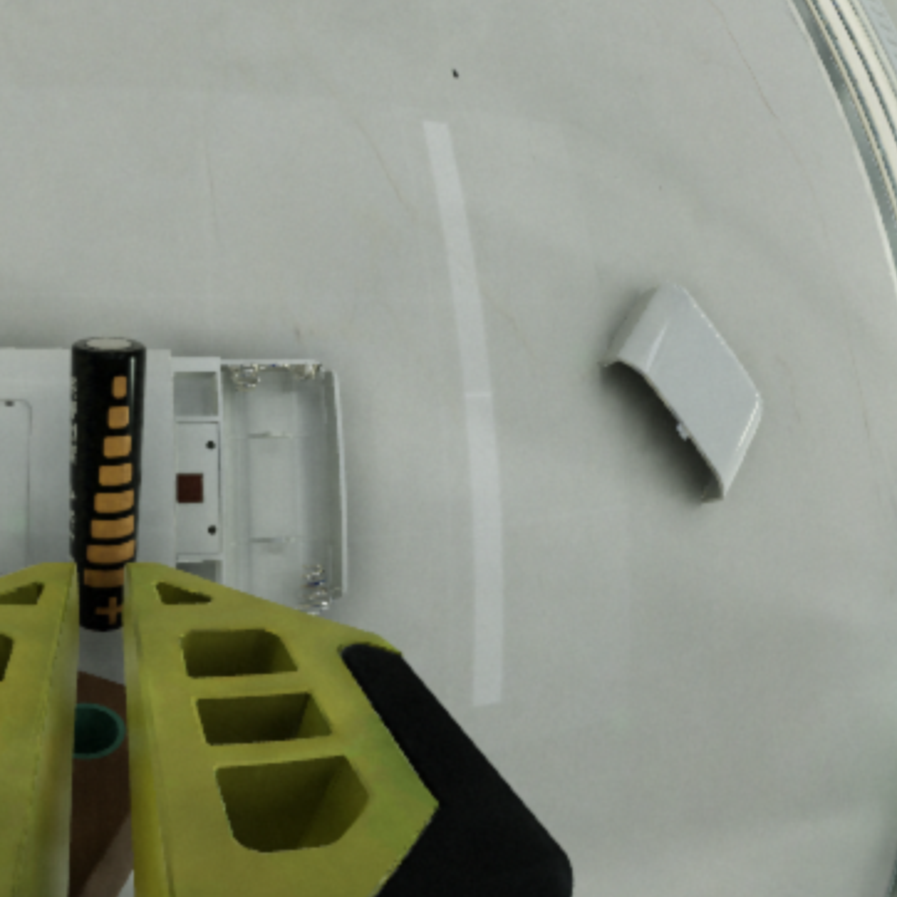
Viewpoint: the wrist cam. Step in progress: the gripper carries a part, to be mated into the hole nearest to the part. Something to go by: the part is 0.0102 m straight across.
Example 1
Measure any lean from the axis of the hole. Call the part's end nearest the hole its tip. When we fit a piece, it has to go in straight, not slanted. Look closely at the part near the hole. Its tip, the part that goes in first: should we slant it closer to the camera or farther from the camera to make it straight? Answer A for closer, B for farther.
B

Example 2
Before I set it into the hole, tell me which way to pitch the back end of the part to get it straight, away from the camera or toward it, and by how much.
Toward the camera by 4°

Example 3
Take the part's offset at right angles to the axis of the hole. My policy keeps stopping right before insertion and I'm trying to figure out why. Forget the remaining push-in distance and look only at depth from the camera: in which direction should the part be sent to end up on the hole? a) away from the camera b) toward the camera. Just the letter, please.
b

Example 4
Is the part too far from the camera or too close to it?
Too far from the camera, by 4 mm.

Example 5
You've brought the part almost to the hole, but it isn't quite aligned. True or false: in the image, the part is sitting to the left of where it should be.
False

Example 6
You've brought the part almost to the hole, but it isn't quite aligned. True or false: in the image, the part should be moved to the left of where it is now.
True

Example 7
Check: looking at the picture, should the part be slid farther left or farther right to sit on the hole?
Farther left
